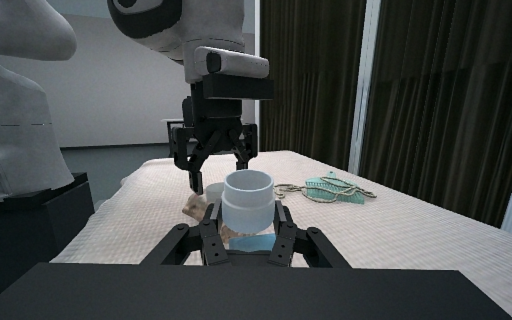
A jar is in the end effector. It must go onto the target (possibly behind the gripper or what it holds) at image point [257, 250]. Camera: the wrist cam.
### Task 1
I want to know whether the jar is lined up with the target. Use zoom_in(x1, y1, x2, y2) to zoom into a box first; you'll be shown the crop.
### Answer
zoom_in(190, 180, 330, 320)
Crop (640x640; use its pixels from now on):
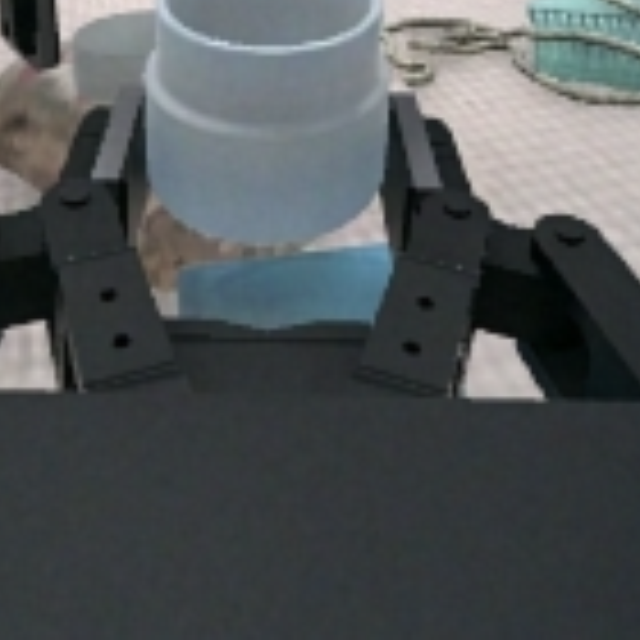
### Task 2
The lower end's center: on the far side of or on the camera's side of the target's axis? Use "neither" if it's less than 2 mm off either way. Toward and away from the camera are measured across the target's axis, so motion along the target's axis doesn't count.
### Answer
far side
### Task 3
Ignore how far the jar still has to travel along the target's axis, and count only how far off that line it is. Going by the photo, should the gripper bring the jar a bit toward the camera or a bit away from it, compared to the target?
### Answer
A bit toward the camera, 12 mm.
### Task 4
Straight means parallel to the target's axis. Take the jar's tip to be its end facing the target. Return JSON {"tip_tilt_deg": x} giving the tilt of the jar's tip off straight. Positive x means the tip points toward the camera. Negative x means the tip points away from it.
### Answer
{"tip_tilt_deg": -7.8}
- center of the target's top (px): (307, 320)
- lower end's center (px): (266, 167)
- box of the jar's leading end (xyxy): [148, 103, 382, 248]
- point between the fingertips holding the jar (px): (267, 134)
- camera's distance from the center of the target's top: 21.3 cm
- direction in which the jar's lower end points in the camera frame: [-0.03, 0.93, 0.36]
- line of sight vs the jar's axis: 53.6°
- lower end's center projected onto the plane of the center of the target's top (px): (268, 284)
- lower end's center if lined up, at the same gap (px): (306, 197)
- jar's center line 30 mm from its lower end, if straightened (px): (264, 35)
